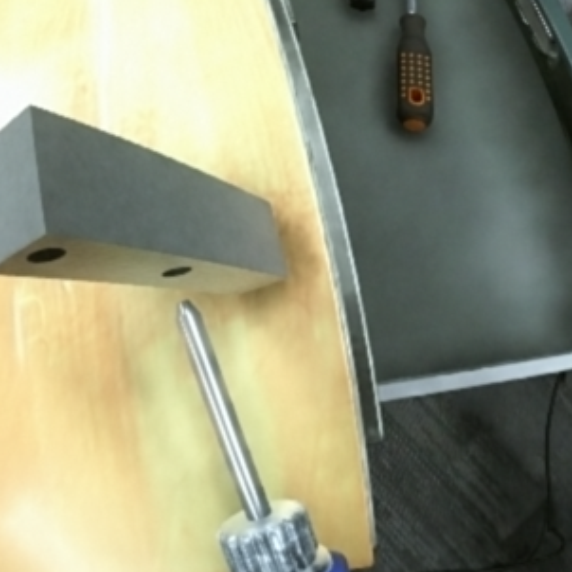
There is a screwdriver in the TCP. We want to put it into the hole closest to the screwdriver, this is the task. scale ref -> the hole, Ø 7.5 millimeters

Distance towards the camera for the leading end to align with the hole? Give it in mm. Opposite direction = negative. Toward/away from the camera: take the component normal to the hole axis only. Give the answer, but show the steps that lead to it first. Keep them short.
Leading end at (182, 301), hole at (177, 271)
Gap along the axis ≈ 7.1 mm
Pushed straight in, it lands at (176, 274)
Its miss has a component of 2.5 px away from the camera
Scale that way ≈ 1.0 px/mm
Offset = 2.5 / 1.0 = 2.5 mm
Answer: 2.5
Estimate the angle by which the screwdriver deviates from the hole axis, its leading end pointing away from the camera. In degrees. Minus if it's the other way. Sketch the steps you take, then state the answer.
If it were straight, the screwdriver would be seen about 79° from end-on
It's seen about 84° from end-on
Its tail end leans 84 - 79 = 5° away from the camera, so its leading end points towards the camera
Answer: -5
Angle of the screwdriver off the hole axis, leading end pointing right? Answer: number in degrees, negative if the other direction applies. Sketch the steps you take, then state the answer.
Leading end at (182, 301)
50 mm back along its center line: (248, 491)
If it were straight, that would be at (225, 501)
The difference has a component of 25.3 px right
At about 4.03 px/mm, that's 25.3 / 4.03 = 6.3 mm
Its tail end leans asin(6.3 / 50) = 7° that way, so its leading end points left
Answer: -7
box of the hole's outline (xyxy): [161, 267, 192, 276]
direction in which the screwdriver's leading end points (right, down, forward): [-0.33, -0.94, -0.04]
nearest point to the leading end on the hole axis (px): (183, 299)
